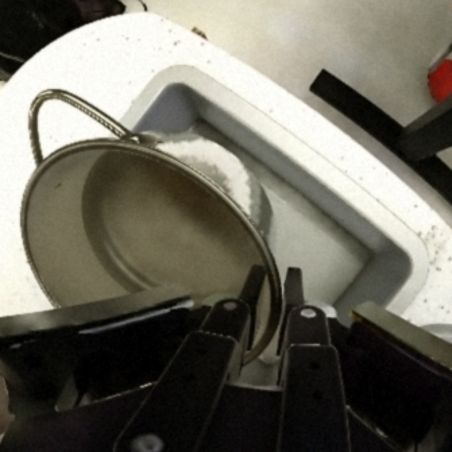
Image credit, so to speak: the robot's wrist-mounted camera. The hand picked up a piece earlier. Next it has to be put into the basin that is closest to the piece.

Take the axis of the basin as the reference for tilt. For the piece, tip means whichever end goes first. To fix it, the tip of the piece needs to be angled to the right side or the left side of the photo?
It needs to be angled to the left side.
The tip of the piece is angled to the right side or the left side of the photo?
It is angled to the right side.
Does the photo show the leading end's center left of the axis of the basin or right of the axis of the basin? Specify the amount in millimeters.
left, 22.0 mm
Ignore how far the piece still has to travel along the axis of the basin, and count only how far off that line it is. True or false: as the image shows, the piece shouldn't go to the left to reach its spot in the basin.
True
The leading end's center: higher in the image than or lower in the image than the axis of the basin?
higher
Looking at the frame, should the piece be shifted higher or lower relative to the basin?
Lower
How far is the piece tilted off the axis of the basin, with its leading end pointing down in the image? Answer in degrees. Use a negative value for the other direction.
-24
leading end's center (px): (177,225)
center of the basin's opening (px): (223,256)
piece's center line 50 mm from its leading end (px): (137,273)
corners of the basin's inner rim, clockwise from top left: (172,74), (420,264), (266,420), (59,233)
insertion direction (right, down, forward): [0.28, 0.11, 0.95]
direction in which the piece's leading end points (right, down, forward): [0.32, -0.31, 0.90]
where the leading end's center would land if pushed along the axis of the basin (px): (191,222)
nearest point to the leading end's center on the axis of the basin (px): (213,264)
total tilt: 25°
